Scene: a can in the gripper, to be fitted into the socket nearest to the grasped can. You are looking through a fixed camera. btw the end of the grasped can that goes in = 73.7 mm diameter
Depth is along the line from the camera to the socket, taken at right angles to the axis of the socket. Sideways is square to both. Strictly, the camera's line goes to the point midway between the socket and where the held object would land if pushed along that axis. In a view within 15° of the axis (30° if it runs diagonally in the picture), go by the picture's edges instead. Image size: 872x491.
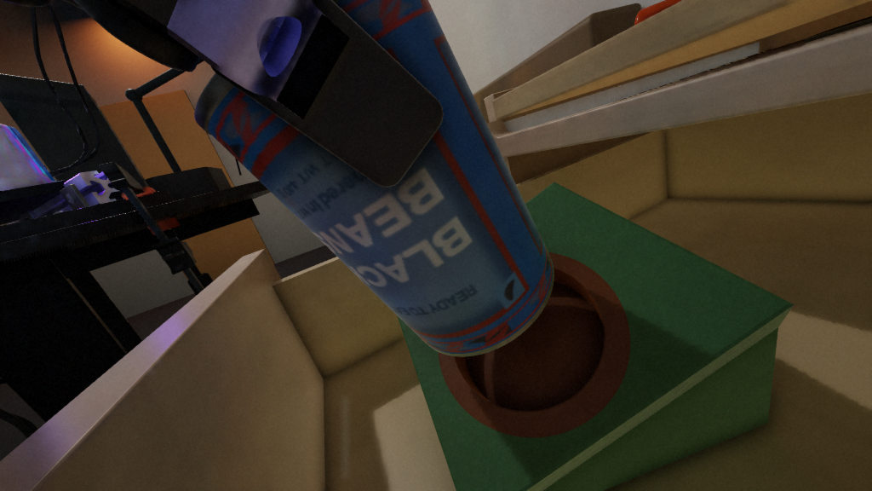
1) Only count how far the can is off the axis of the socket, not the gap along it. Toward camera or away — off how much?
16.7 mm away from the camera.
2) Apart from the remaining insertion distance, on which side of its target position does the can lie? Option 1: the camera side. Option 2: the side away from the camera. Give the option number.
2
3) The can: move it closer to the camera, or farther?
Closer
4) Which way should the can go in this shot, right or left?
It should go right.
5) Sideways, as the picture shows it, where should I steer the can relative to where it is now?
Further right
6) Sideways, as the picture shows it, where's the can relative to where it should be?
Too far left
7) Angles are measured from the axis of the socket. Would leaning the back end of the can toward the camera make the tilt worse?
No
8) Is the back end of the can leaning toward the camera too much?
No
